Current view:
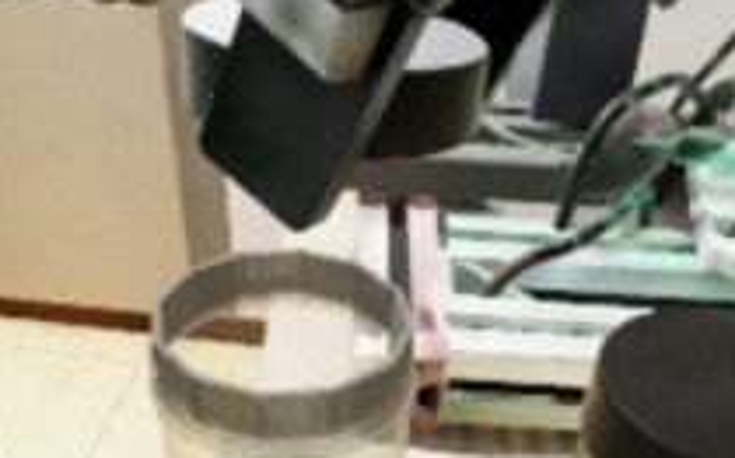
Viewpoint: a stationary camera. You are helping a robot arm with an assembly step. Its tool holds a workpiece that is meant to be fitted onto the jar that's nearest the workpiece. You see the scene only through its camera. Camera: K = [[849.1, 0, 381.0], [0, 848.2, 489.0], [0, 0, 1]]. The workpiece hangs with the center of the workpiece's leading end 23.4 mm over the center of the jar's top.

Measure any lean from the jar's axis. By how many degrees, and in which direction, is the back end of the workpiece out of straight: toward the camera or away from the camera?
5°, away from the camera
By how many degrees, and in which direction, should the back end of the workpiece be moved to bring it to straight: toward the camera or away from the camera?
5°, toward the camera
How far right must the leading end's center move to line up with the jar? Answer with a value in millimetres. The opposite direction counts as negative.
-8.3
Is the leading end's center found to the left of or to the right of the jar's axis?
right
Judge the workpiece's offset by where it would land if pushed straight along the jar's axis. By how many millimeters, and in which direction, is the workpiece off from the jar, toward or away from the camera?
28.2 mm away from the camera
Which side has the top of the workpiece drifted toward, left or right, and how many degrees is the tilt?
Right, 2°
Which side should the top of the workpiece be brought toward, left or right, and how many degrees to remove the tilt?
Left, 2°
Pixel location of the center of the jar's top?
(284, 314)
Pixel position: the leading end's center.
(333, 108)
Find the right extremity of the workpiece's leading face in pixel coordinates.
(476, 120)
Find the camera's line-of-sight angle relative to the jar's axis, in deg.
57
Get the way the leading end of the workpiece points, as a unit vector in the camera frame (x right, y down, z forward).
[-0.10, 0.76, 0.64]
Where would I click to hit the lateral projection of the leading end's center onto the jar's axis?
(281, 180)
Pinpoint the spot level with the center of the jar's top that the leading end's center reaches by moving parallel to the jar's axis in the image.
(330, 232)
